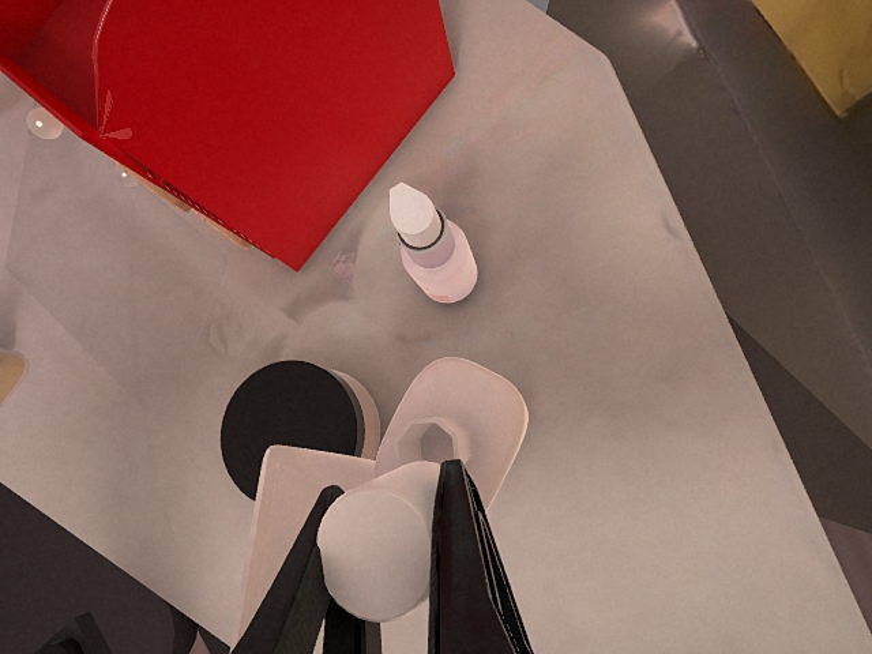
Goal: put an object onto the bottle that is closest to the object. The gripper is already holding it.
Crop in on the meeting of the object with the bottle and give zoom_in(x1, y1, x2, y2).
zoom_in(280, 344, 590, 654)
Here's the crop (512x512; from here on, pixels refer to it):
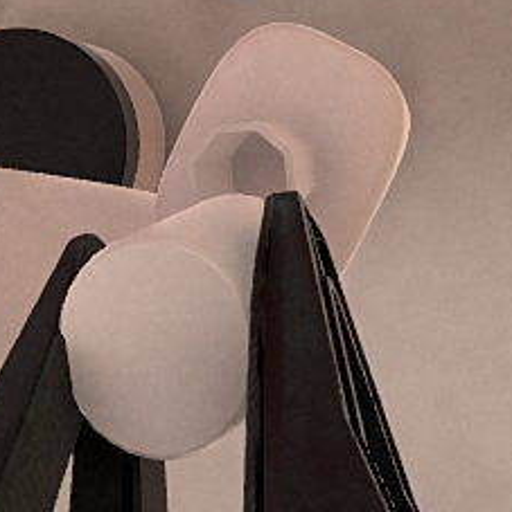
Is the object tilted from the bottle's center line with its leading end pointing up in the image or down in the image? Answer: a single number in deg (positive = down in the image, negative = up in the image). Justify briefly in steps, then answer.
Leading end at (237, 280)
30 mm back along its center line: (171, 333)
If it were straight, that would be at (187, 322)
The difference has a component of 11.0 px down in the image
At about 8.75 px/mm, that's 11.0 / 8.75 = 1.3 mm
Its back end leans asin(1.3 / 30) = 2° that way, so its leading end points up in the image
Final answer: -2
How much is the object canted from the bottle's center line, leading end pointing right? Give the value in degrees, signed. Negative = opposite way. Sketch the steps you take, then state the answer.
Leading end at (237, 280)
30 mm back along its center line: (171, 333)
If it were straight, that would be at (187, 322)
The difference has a component of 15.7 px left
At about 8.07 px/mm, that's 15.7 / 8.07 = 1.9 mm
Its back end leans asin(1.9 / 30) = 4° that way, so its leading end points right
Final answer: +4
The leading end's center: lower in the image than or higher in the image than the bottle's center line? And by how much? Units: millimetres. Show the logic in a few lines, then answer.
Leading end at (237, 280), bottle at (240, 178)
Gap along the axis ≈ 20.3 mm
Pushed straight on, it lands at (260, 260)
Its miss has a component of 82.2 px down in the image
Scale that way ≈ 5.8 px/mm
Offset = 82.2 / 5.8 = 14.2 mm
Final answer: lower, 14.2 mm
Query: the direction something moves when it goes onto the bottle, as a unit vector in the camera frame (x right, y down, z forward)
[0.18, 0.17, 0.97]
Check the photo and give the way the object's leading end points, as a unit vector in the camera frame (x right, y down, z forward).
[0.24, 0.13, 0.96]
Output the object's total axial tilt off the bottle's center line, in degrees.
4°
